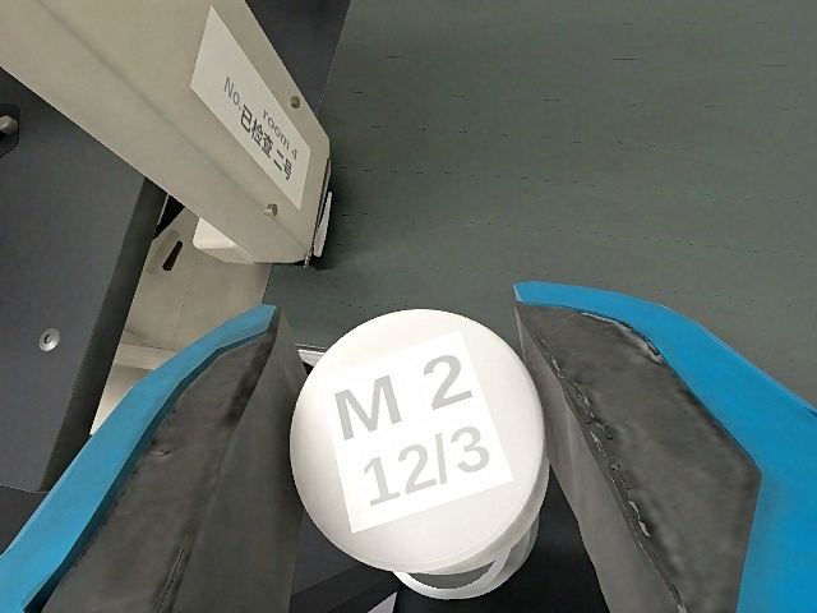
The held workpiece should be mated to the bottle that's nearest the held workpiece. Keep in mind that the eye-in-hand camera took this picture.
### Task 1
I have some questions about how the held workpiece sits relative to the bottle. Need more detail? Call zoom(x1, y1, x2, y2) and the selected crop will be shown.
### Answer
zoom(200, 200, 600, 600)
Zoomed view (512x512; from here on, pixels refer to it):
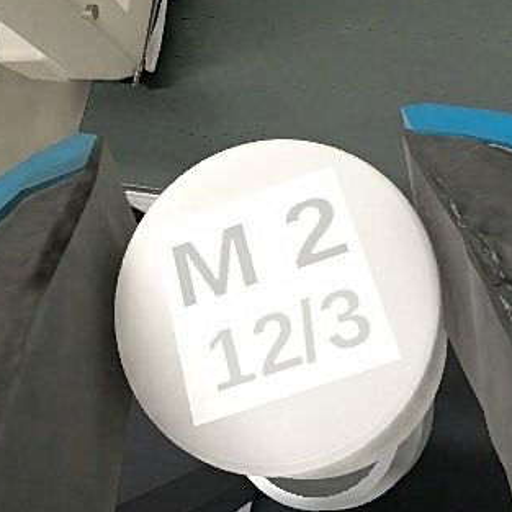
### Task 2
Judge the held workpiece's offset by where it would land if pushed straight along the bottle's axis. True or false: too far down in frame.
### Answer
False
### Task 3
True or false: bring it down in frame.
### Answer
True
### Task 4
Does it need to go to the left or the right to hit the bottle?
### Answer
left
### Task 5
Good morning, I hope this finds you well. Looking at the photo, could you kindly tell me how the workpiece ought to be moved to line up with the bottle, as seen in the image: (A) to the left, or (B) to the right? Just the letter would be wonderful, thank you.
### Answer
A
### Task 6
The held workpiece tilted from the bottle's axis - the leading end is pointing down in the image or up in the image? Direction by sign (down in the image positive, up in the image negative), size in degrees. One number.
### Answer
7
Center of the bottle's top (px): (311, 410)
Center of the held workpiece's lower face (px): (306, 326)
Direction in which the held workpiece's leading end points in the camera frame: [0.22, 0.42, 0.88]
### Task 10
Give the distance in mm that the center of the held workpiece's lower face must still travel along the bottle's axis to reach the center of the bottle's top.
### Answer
Hard to tell when looking along the axis: roughly 32 to 48 mm. A side view would settle it.
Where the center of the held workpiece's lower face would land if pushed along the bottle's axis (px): (330, 334)
